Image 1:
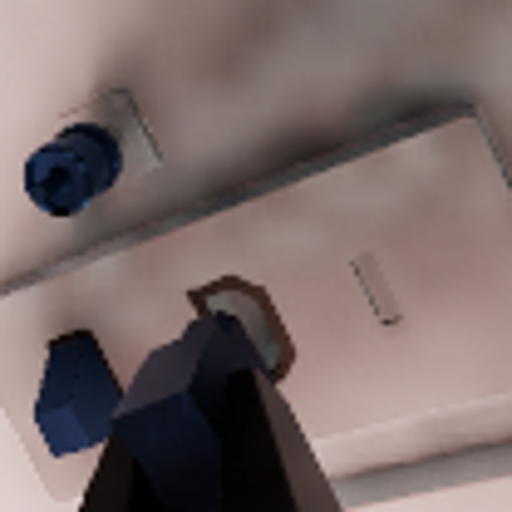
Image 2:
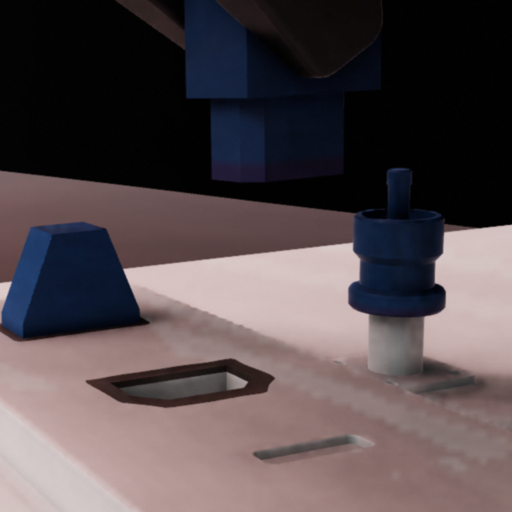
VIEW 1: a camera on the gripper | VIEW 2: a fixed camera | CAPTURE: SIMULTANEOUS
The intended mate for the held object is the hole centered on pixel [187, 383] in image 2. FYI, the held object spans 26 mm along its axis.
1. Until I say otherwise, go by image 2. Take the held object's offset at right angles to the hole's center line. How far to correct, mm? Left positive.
12.2 mm
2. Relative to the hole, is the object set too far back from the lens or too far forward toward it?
Too far forward toward the lens, 2.2 mm.
